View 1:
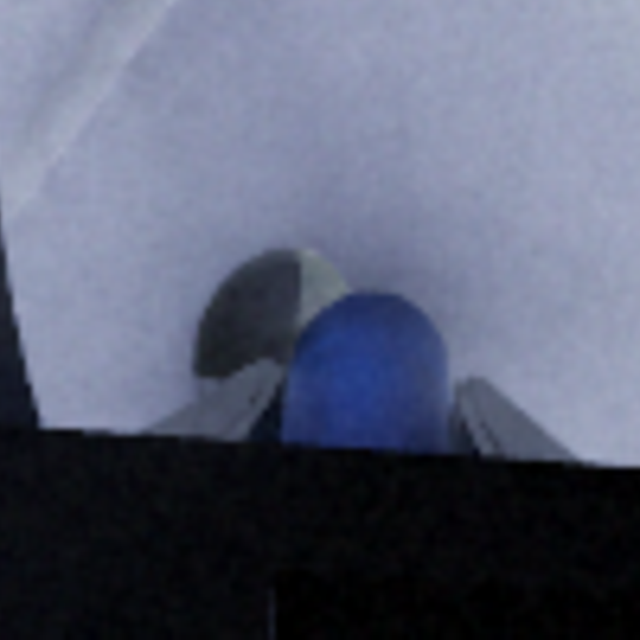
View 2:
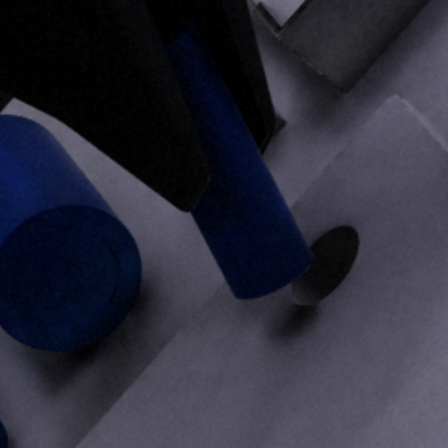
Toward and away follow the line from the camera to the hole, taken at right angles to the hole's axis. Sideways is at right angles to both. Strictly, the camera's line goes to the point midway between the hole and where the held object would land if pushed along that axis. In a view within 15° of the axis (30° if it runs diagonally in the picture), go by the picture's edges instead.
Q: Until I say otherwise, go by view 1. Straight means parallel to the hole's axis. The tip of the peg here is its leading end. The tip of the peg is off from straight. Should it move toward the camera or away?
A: toward

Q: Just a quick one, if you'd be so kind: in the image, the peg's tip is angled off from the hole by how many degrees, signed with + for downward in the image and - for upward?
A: -15.8°

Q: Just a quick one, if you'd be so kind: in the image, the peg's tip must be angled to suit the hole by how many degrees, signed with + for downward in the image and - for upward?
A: +15.8°

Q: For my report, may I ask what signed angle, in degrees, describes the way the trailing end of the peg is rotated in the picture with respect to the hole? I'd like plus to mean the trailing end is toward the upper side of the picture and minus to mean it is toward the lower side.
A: -15.8°

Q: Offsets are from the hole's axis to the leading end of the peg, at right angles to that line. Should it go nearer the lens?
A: Yes

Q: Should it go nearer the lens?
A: Yes

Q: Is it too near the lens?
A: No
